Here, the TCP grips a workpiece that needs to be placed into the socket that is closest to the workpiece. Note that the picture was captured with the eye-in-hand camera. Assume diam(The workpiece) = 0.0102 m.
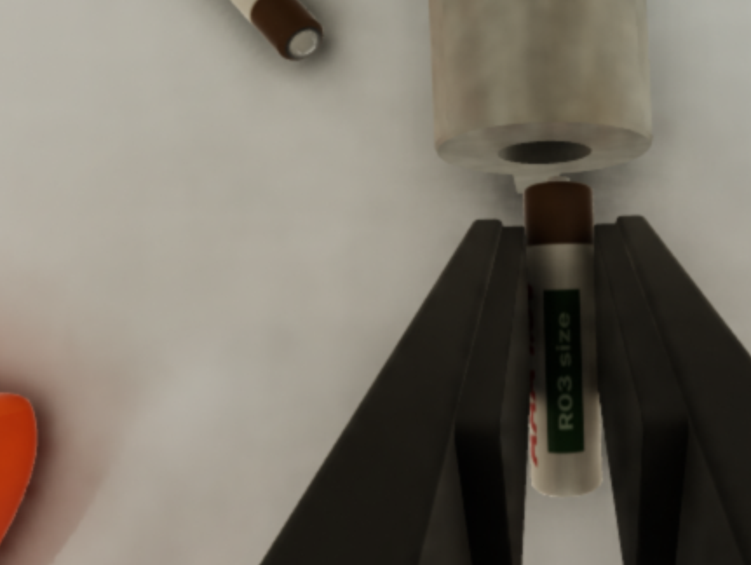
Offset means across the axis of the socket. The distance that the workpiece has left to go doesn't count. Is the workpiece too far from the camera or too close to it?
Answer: Too far from the camera, by 2.8 mm.
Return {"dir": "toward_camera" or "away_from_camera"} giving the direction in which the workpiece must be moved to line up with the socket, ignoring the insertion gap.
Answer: {"dir": "toward_camera"}
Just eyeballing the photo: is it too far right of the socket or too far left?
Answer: It's too far right.
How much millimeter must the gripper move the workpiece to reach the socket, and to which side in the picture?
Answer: 1.7 mm to the left
